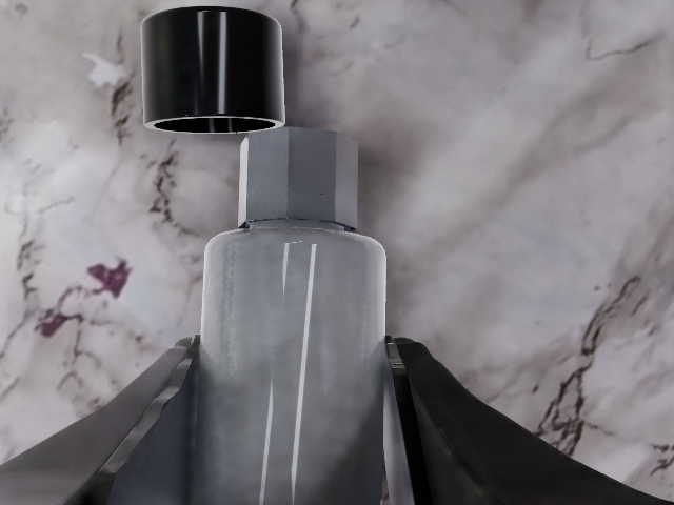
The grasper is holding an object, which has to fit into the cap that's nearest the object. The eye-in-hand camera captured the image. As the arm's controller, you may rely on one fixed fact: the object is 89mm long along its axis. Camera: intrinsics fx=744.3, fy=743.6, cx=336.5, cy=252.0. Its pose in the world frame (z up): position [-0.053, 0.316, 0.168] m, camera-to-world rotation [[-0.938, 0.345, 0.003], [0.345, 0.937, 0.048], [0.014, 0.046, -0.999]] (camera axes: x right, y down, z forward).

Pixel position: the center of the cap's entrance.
(215, 125)

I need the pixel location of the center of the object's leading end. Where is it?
(299, 143)

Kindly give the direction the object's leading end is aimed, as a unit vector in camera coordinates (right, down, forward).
[0.02, -0.99, 0.13]

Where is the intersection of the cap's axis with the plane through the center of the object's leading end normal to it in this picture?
(216, 149)

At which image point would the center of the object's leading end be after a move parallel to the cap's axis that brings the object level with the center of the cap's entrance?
(298, 118)

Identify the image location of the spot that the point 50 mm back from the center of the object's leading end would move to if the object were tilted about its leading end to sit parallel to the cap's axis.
(307, 399)

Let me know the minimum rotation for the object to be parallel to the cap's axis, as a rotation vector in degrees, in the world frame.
[-10, 3, 3]

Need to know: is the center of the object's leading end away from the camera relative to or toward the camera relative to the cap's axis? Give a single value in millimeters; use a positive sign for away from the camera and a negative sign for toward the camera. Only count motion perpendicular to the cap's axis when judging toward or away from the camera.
-8.0

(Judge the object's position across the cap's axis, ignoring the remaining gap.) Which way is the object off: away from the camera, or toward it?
toward

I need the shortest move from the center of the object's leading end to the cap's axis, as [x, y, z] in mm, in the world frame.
[16.0, -5.3, -6.5]

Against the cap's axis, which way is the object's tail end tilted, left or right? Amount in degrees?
Left, 4.0°

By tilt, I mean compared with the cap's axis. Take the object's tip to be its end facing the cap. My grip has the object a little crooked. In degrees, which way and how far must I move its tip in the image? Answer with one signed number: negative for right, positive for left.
4.0°

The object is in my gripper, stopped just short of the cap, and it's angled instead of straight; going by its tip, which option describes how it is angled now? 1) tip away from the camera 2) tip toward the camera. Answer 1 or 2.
1

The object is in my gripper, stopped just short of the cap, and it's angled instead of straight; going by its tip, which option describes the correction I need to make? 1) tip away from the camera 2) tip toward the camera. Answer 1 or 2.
2

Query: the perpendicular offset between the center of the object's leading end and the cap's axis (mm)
18.1 mm
